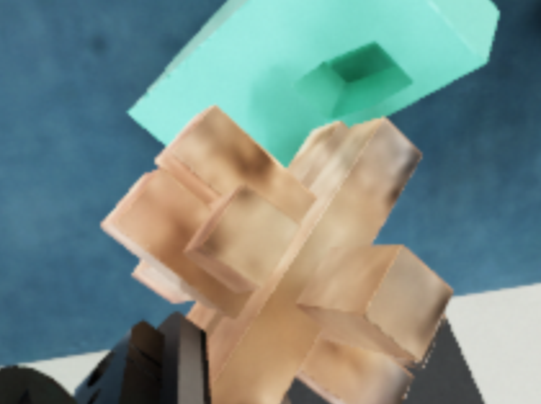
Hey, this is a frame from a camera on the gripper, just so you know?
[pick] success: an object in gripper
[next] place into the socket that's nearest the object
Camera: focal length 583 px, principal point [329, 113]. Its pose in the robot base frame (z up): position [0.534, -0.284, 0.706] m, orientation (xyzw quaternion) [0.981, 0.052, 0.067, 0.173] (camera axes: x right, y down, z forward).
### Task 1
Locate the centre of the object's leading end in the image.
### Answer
[365, 139]
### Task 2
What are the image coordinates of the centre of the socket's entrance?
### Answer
[349, 83]
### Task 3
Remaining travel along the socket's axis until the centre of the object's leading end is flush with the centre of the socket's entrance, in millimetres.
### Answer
9 mm
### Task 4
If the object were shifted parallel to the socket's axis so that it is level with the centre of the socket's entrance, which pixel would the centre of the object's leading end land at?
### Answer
[375, 115]
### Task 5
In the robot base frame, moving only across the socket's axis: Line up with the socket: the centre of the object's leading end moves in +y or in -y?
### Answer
+y
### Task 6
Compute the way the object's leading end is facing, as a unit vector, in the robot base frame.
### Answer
[0.51, 0.58, -0.64]
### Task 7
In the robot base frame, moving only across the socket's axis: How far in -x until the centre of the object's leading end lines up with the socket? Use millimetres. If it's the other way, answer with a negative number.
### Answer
8
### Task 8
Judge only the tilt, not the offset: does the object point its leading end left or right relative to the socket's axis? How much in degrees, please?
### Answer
Right, 7°
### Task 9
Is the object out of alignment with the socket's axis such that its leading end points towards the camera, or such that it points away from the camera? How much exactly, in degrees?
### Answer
Towards, 15°
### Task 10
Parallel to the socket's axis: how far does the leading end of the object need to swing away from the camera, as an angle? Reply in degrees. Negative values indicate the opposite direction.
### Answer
15
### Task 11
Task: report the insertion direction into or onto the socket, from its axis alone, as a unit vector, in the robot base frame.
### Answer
[0.38, 0.41, -0.83]
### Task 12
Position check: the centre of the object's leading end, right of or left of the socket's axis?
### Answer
Right
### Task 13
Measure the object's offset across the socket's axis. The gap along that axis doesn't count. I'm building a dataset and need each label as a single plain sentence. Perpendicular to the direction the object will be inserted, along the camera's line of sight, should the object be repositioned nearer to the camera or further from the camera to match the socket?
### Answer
It should be repositioned nearer to the camera.
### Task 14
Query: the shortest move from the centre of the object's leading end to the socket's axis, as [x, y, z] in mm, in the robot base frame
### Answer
[-7.9, 8.0, 0.3]
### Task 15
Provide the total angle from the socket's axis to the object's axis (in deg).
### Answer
17°
